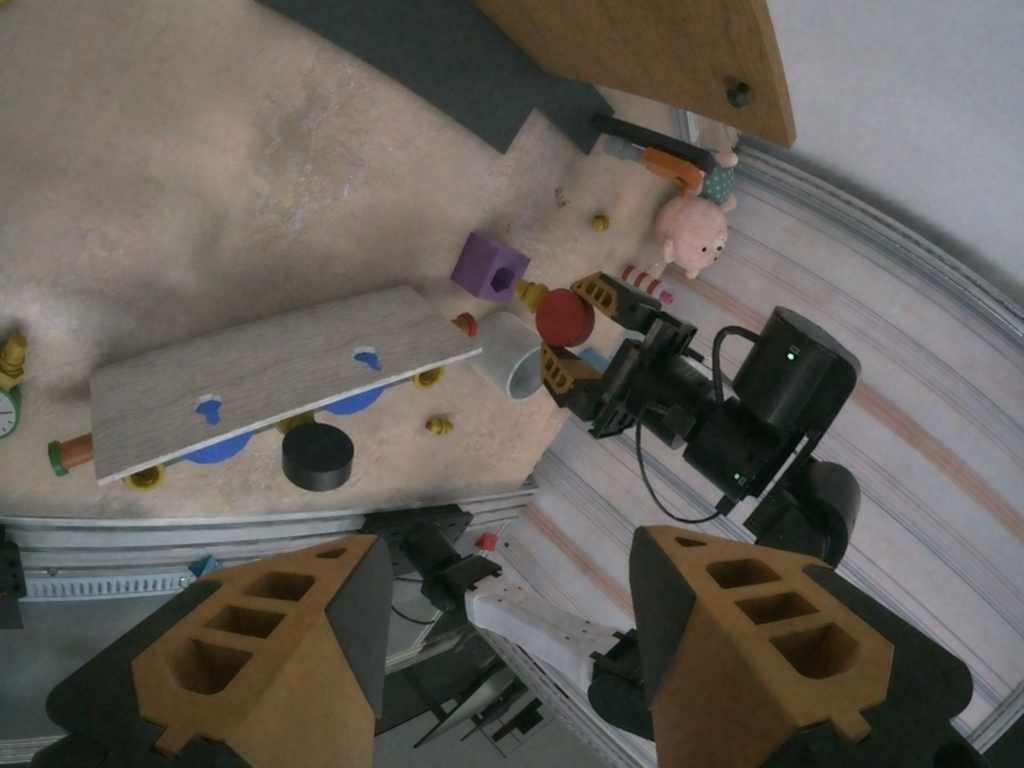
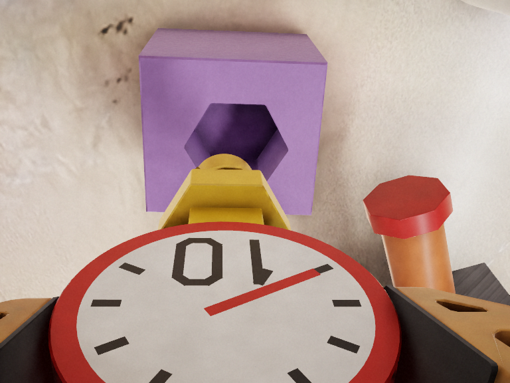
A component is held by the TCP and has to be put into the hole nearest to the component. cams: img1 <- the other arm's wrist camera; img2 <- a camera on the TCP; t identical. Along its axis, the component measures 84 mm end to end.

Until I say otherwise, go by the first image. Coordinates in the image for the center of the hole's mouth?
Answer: [502, 279]
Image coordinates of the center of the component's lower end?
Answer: [518, 285]
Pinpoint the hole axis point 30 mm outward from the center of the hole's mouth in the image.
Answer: [524, 293]
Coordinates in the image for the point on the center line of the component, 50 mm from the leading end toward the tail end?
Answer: [557, 312]
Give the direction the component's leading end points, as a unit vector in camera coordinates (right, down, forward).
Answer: [-0.64, -0.57, 0.51]
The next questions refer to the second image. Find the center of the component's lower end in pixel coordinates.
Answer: [224, 178]
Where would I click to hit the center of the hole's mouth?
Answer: [236, 148]
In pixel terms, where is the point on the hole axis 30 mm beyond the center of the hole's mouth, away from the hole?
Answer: [238, 196]
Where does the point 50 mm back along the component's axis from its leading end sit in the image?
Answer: [226, 304]
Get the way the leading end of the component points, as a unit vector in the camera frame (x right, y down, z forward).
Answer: [-0.06, -0.44, 0.90]
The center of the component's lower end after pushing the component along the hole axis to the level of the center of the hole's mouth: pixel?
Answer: [224, 149]
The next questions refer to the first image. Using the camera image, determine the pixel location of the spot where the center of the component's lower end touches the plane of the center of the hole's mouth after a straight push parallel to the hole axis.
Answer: [504, 275]
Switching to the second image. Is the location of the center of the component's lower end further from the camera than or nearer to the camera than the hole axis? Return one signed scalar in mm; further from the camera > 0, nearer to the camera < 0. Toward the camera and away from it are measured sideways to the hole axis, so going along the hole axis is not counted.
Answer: 0
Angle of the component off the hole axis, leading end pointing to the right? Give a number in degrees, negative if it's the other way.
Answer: -1
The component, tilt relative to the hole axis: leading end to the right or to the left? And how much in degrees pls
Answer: Left, 1°
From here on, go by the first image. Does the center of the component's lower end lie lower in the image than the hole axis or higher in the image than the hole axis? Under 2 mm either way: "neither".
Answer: Higher
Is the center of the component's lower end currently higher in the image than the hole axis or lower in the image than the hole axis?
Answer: Higher
